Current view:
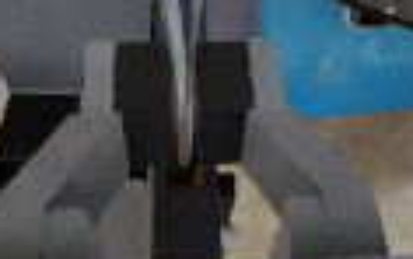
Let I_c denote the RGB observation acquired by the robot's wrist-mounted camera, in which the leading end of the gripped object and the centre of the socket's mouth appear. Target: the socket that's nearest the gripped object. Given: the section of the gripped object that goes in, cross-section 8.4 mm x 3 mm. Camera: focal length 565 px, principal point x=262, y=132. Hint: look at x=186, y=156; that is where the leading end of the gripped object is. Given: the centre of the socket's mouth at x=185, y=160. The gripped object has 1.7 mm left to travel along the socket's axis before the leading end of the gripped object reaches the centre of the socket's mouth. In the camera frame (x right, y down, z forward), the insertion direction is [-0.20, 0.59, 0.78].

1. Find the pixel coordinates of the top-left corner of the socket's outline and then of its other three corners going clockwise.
x=166, y=136, x=201, y=137, x=204, y=185, x=167, y=185
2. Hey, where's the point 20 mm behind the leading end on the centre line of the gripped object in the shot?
x=185, y=108
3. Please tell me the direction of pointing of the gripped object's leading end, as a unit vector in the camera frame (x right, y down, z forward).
[-0.10, 0.54, 0.84]
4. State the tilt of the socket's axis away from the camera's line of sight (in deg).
34
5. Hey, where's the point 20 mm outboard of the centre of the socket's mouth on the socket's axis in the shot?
x=193, y=107
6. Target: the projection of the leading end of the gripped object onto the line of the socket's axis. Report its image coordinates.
x=185, y=156
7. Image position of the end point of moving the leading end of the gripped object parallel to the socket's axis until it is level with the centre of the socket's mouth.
x=185, y=160
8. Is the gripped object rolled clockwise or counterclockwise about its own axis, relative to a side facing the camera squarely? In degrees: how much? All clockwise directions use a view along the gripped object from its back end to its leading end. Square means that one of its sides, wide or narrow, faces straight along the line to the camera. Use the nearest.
Unclear from this view: probably between 28° clockwise and 1° counterclockwise. I'd look again from closer, or from another side.
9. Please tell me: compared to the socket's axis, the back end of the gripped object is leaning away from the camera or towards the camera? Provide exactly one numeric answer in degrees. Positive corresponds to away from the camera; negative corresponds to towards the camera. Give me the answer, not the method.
-5
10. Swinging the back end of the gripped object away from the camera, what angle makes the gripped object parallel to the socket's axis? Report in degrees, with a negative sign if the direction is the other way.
5
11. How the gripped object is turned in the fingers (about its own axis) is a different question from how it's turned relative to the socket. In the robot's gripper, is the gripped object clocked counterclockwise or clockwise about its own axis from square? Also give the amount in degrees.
Can't tell exactly from this view: somewhere between 27° clockwise and 1° counterclockwise. I'd look again from closer, or from another side.
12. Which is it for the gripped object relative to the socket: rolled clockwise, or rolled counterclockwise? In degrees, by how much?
Can't tell exactly from this view: somewhere between 32° clockwise and 4° clockwise. I'd look again from closer, or from another side.
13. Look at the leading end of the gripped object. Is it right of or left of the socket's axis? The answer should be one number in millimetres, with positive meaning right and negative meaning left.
0
